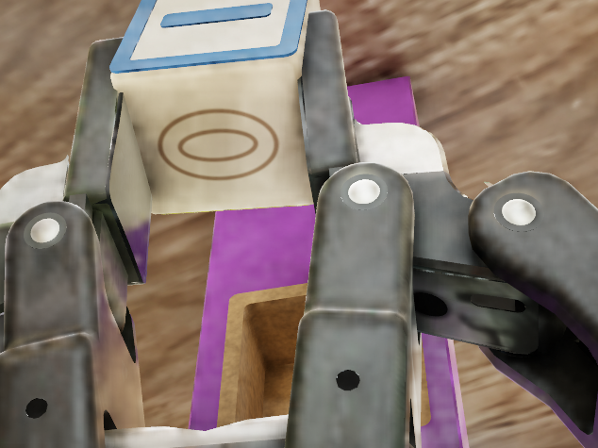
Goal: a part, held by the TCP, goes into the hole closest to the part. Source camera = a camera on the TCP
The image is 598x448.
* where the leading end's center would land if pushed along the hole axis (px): (289, 302)
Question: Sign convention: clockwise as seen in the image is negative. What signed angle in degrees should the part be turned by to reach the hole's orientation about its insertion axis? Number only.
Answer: 5
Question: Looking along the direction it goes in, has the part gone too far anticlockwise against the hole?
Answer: No
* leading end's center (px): (246, 161)
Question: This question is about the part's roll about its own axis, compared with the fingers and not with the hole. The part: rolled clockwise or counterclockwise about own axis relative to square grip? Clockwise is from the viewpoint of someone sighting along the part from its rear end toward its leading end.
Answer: clockwise
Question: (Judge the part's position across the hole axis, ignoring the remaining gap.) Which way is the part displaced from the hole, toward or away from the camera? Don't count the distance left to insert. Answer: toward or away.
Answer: away
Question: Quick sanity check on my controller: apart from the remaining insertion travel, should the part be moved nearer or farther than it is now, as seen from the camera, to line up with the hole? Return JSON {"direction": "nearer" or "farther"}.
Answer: {"direction": "nearer"}
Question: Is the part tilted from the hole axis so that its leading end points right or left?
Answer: left
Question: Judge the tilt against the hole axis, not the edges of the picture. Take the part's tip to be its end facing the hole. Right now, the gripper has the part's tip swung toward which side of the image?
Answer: Left
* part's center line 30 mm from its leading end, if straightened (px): (203, 16)
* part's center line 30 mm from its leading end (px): (213, 14)
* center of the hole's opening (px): (320, 353)
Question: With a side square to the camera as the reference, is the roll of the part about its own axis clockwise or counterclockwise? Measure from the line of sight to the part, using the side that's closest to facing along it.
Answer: clockwise
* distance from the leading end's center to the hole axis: 15.2 mm
